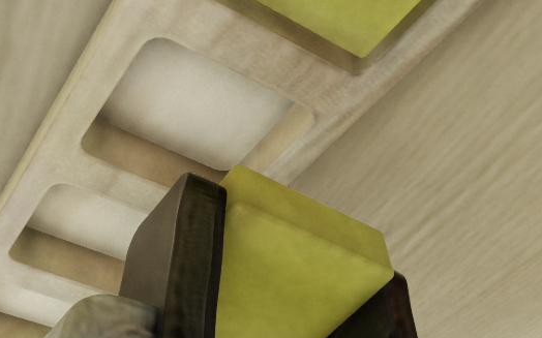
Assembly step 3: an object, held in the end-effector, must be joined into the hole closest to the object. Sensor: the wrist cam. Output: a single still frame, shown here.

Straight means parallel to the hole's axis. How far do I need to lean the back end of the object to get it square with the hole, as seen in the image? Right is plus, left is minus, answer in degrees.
-3°
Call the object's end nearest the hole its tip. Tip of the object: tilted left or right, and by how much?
Left by 3°
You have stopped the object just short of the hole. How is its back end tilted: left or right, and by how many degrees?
Right, 3°
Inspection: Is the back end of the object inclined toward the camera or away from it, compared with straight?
The back end is inclined 9° toward the camera.
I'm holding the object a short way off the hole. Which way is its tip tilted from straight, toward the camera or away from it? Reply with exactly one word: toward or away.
away
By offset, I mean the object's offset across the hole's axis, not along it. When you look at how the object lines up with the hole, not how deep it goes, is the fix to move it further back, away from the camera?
Yes
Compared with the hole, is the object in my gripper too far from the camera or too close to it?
It's too close to the camera.
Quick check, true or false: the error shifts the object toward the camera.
True
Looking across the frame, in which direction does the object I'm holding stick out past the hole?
To the right.
